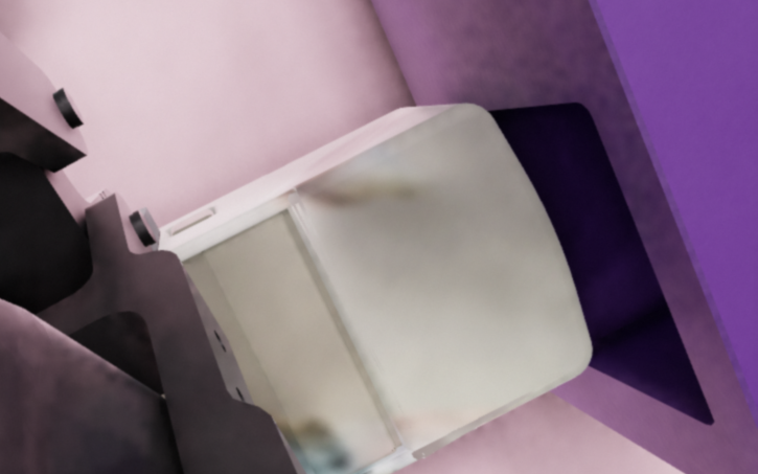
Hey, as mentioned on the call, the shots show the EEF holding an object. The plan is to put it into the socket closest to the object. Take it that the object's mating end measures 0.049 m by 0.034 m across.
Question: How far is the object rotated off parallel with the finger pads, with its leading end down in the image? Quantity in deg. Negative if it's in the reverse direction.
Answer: 2
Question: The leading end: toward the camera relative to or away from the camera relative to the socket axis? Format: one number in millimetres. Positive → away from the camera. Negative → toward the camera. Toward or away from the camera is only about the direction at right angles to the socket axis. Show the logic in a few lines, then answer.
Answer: Leading end at [510, 215], socket at [579, 252]
Gap along the axis ≈ 2.2 mm
Pushed straight in, it lands at [521, 209]
Its miss has a component of 28.4 px away from the camera
Scale that way ≈ 2.46 px/mm
Offset = 28.4 / 2.46 = 11.5 mm
So: 11.5
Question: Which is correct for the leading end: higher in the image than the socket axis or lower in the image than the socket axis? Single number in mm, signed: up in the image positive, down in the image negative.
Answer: 10.7
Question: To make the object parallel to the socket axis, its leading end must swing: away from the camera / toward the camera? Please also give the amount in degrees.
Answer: away, 2°
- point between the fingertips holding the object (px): [173, 372]
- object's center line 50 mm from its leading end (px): [261, 341]
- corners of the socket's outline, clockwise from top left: [470, 112], [585, 101], [718, 430], [575, 359]
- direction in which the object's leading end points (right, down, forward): [0.89, -0.45, 0.02]
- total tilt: 2°
